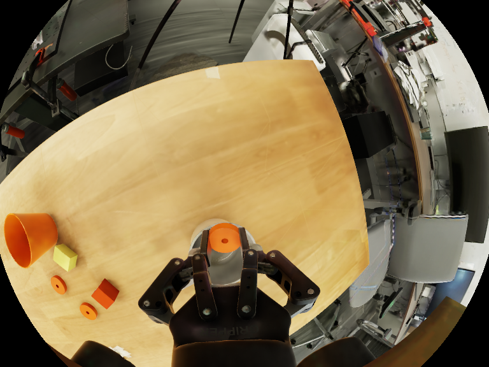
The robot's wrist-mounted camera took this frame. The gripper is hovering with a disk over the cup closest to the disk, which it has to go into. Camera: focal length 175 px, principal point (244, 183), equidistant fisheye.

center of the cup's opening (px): (224, 256)
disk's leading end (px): (224, 235)
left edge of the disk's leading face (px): (208, 234)
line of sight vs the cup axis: 27°
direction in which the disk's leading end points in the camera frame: [-0.11, -0.39, 0.92]
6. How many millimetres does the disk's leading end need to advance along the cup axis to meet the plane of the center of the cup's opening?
Hard to tell from this far: roughly 0 to 22 mm. A closer look would settle it.
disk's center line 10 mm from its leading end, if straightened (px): (226, 238)
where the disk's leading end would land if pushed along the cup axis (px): (223, 233)
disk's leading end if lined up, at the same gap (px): (226, 259)
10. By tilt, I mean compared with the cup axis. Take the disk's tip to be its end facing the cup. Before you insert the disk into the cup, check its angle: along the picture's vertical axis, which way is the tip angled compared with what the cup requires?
Up
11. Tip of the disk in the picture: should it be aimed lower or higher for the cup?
lower
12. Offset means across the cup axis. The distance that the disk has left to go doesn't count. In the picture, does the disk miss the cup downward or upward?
It misses upward in the picture.
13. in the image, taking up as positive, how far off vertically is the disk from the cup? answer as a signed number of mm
+30.1 mm
